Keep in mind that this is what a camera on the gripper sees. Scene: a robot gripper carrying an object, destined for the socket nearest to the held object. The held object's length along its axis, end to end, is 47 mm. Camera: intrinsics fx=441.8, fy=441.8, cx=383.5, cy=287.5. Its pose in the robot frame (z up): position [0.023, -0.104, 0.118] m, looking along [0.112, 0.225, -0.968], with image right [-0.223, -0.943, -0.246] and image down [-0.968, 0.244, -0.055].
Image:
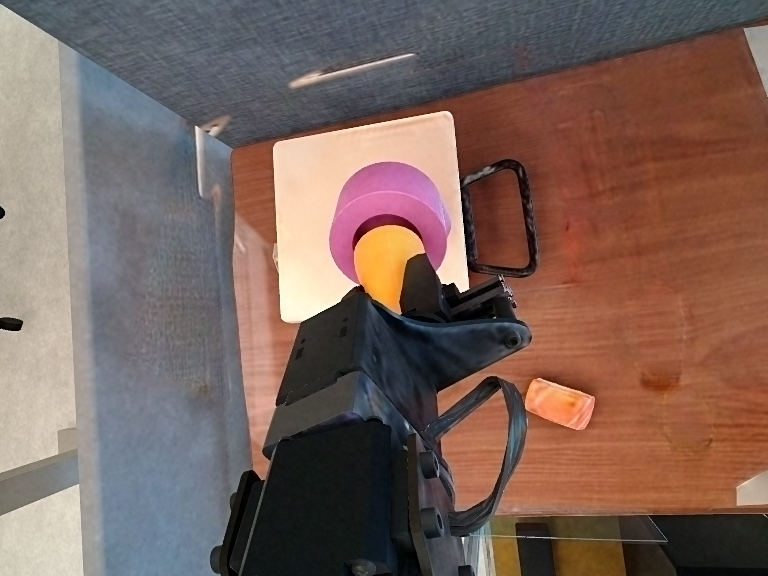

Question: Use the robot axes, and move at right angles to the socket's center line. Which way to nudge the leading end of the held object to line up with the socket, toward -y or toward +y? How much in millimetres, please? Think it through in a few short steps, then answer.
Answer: Move to the right ≈ -0.7 mm, along [-0.27, -0.93, -0.24]
Move away from the viewer ≈ 0.0 mm, along [-0.69, 0.36, -0.62]
y: -0.7 × -0.93 + 0.0 × 0.36 = 0.7 mm
So: 0.7 mm +y
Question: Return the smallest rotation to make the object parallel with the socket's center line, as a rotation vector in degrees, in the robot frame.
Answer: [-4, 9, -3]
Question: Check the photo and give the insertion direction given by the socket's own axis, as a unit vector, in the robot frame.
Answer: [0.67, 0.00, -0.74]
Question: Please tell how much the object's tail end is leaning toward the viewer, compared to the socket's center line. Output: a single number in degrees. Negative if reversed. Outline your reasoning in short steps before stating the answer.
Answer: Leading end at (389, 252)
30 mm back along its center line: (396, 293)
If it were straight, that would be at (387, 287)
The difference has a component of 6.1 px away from the viewer
At about 1.69 px/mm, that's 6.1 / 1.69 = 3.6 mm
Its tail end leans asin(3.6 / 30) = 7° that way, so its leading end points toward the viewer
So: -7
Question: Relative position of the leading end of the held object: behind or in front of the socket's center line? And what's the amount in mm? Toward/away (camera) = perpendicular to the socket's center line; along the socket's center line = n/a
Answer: 0.0 mm
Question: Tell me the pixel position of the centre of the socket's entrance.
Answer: (387, 246)
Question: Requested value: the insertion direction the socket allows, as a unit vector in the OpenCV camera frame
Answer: [0.03, -0.61, 0.79]
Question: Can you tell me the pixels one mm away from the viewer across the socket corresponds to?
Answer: 1.6
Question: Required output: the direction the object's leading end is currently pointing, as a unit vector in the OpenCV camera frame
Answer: [-0.11, -0.70, 0.71]
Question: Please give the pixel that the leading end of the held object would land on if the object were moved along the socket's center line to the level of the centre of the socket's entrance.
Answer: (389, 246)
